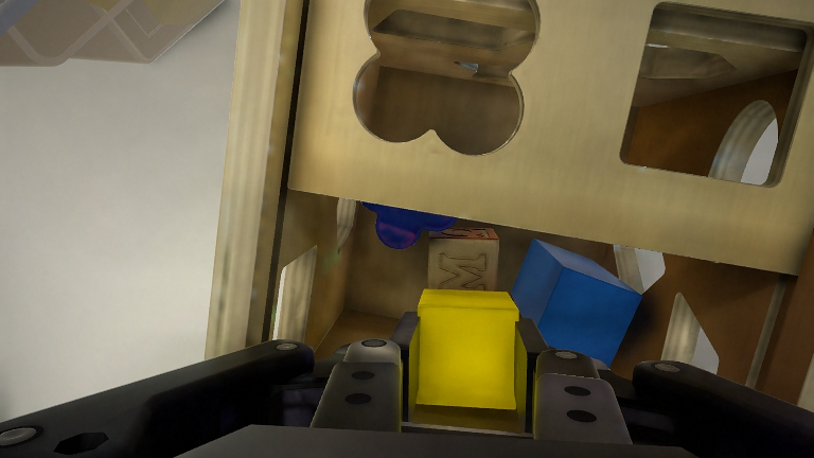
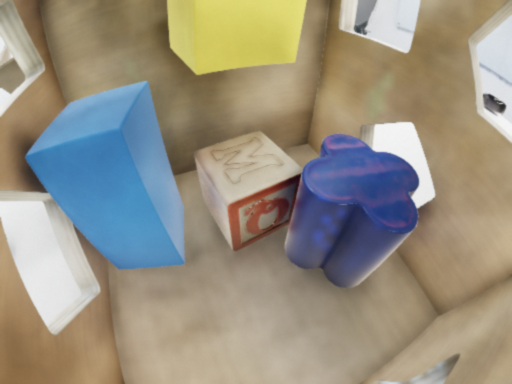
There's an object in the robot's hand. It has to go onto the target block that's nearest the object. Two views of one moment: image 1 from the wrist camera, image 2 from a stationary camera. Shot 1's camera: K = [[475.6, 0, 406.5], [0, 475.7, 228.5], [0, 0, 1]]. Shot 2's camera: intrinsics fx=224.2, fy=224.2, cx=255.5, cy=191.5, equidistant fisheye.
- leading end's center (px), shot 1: (464, 331)
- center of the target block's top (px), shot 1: (462, 273)
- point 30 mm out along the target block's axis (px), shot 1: (465, 293)
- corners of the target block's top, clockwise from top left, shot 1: (428, 237), (499, 238), (497, 308), (427, 306)
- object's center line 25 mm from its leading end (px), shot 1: (466, 352)
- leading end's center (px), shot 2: (227, 51)
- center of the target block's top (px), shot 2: (246, 159)
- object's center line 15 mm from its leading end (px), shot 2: (229, 6)
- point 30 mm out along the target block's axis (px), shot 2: (246, 75)
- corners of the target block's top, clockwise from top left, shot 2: (192, 150), (260, 128), (307, 171), (227, 206)
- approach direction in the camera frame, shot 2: [-0.02, 0.68, 0.74]
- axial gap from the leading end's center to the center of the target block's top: 35 mm
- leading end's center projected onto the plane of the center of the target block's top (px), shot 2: (231, 141)
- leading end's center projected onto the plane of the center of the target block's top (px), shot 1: (461, 302)

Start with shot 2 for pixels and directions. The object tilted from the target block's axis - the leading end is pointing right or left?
left

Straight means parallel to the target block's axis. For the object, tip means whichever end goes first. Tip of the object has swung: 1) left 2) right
1

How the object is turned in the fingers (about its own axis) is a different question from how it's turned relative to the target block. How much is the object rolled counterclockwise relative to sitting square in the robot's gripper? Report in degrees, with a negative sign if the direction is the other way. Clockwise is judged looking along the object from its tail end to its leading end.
0

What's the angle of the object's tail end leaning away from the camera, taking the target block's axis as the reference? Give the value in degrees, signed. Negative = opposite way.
-5

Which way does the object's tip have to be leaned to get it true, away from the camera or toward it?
Toward

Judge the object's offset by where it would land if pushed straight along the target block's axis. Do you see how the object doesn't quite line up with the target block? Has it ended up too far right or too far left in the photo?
It's ended up too far left.

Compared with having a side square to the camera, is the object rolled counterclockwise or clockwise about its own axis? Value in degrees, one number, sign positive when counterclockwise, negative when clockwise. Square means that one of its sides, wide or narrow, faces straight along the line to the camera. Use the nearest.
25

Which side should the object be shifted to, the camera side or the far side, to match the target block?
The camera side, 12 mm.

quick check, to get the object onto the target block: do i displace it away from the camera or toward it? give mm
toward the camera, 12 mm
